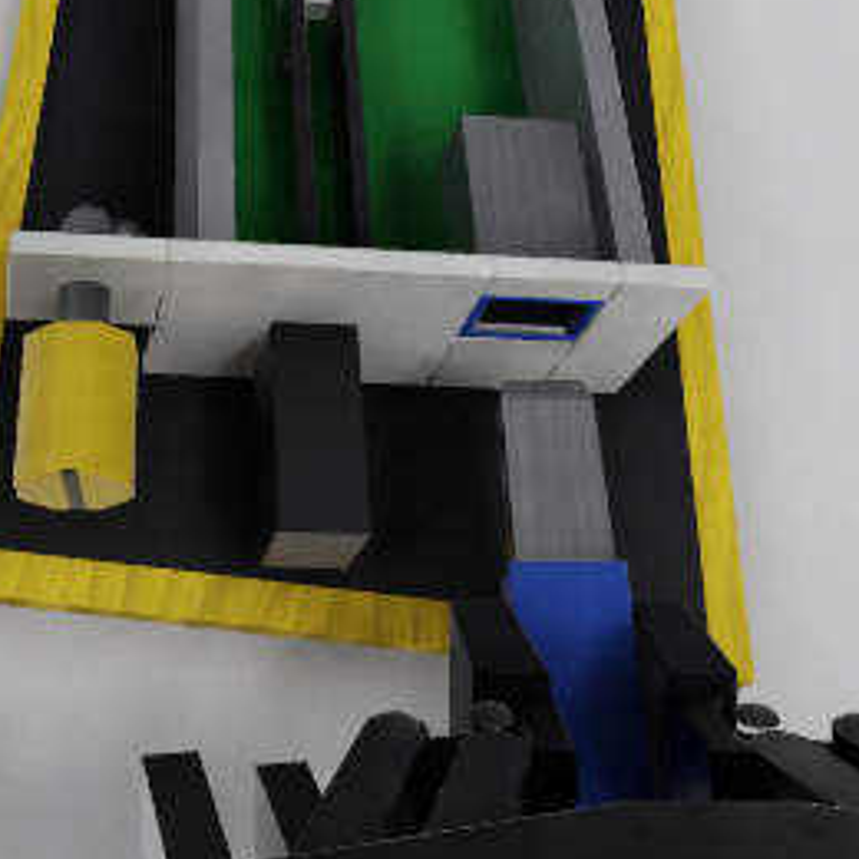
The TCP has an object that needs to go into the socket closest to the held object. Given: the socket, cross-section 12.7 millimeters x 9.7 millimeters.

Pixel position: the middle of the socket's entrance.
[530, 319]

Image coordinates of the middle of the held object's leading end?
[541, 388]

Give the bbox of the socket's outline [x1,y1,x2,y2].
[471, 301, 590, 337]

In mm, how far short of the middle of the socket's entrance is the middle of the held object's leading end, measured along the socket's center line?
9.4 mm

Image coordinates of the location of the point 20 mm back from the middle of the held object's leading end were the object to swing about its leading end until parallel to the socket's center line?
[563, 543]

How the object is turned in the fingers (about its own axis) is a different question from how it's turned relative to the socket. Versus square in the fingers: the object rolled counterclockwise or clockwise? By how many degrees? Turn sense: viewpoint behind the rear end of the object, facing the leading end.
6° counterclockwise

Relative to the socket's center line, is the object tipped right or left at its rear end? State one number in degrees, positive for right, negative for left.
-1

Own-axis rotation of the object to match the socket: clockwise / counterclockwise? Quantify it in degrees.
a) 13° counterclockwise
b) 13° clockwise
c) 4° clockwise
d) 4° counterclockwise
b

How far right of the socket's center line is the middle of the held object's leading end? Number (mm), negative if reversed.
0.2

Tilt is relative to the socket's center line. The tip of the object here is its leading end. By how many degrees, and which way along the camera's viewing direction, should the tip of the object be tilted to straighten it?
3° away from the camera

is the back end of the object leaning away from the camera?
yes

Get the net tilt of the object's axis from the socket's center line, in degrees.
3
